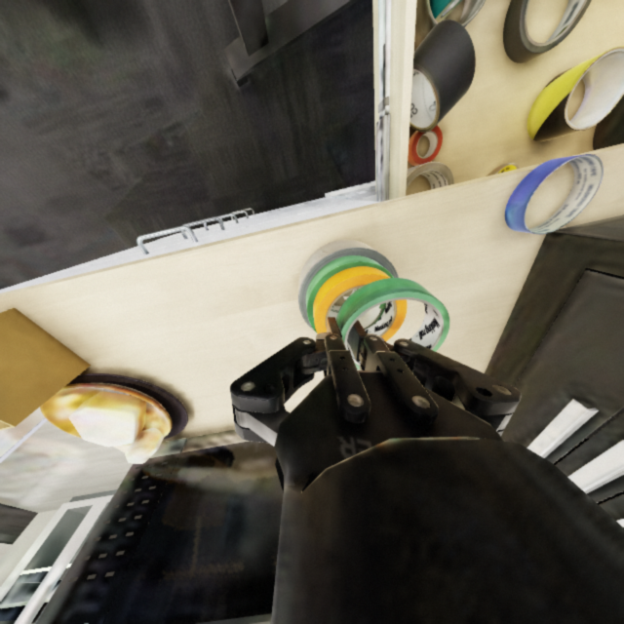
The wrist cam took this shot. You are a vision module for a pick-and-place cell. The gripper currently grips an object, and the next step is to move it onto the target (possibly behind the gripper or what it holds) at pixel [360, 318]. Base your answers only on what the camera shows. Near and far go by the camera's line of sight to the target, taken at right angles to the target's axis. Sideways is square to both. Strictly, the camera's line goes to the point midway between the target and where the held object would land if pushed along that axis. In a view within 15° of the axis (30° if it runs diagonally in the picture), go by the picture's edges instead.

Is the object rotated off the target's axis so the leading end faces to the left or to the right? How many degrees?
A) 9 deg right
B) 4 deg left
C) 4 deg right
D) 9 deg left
C

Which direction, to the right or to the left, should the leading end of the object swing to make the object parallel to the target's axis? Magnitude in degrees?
left, 4 deg

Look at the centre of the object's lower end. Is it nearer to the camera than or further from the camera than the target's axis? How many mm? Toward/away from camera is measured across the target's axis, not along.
nearer, 7 mm

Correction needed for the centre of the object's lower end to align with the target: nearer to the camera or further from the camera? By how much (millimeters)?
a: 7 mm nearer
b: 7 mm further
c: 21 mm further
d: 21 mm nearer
b
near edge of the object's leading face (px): (362, 285)
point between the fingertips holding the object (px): (341, 327)
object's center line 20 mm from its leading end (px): (390, 335)
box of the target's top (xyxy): [314, 273, 407, 352]
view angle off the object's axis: 41 deg
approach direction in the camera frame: [-0.07, -0.53, 0.85]
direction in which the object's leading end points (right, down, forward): [-0.01, -0.55, 0.84]
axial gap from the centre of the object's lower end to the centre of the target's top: 29 mm
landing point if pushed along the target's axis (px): (372, 306)
